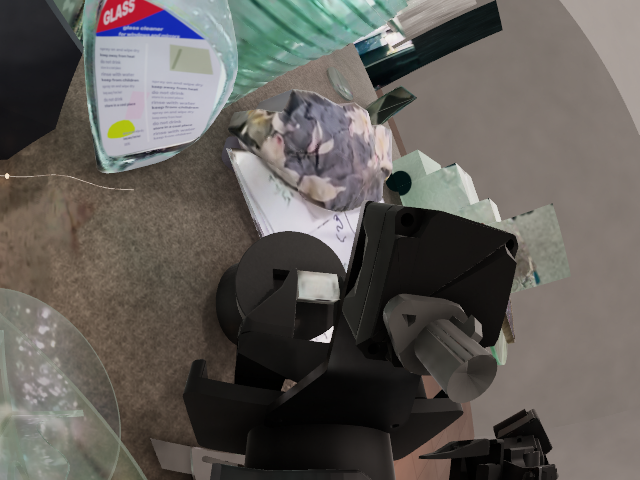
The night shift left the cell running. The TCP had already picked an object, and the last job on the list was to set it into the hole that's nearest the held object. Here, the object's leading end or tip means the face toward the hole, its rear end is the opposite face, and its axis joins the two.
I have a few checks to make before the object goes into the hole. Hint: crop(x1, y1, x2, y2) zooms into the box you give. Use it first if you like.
crop(260, 200, 400, 340)
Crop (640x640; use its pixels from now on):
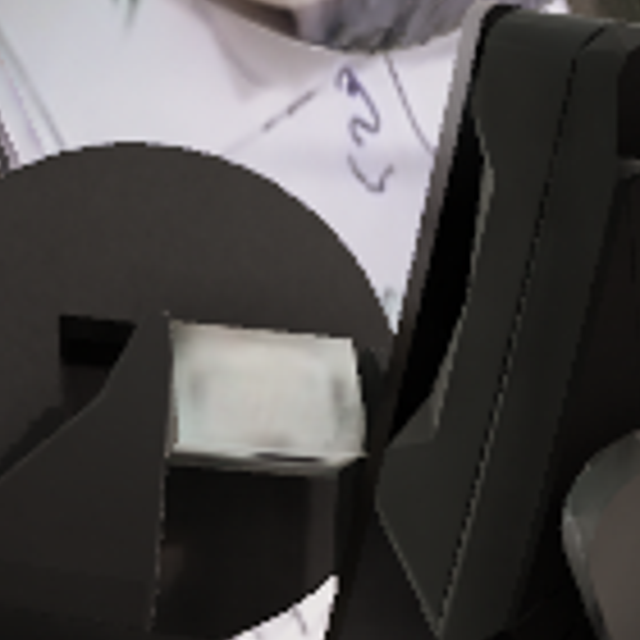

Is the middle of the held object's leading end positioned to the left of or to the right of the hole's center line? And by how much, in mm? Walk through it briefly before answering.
Leading end at (245, 416), hole at (151, 380)
Gap along the axis ≈ 7.3 mm
Pushed straight in, it lands at (234, 429)
Its miss has a component of 84.1 px to the right
Scale that way ≈ 6.81 px/mm
Offset = 84.1 / 6.81 = 12.3 mm
=> 12.3 mm right

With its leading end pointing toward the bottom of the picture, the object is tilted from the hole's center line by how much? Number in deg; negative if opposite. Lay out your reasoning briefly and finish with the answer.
Leading end at (245, 416)
10 mm back along its center line: (258, 401)
If it were straight, that would be at (260, 398)
The difference has a component of 3.1 px toward the bottom of the picture
At about 7.19 px/mm, that's 3.1 / 7.19 = 0.4 mm
Its rear end leans asin(0.4 / 10) = 2° that way, so its leading end points toward the top of the picture
=> -2

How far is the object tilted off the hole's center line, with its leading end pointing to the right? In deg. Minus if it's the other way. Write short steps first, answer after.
Leading end at (245, 416)
10 mm back along its center line: (258, 401)
If it were straight, that would be at (260, 398)
The difference has a component of 1.8 px to the left
At about 7.33 px/mm, that's 1.8 / 7.33 = 0.2 mm
Its rear end leans asin(0.2 / 10) = 1° that way, so its leading end points to the right
=> +1

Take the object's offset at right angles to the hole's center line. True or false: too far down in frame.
True

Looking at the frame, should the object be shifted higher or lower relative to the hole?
Higher

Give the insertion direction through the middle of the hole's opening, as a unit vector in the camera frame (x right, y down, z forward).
[-0.23, 0.40, 0.89]

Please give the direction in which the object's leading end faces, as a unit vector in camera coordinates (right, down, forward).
[-0.20, 0.37, 0.91]

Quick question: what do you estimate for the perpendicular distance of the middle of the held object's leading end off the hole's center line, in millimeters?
13.9
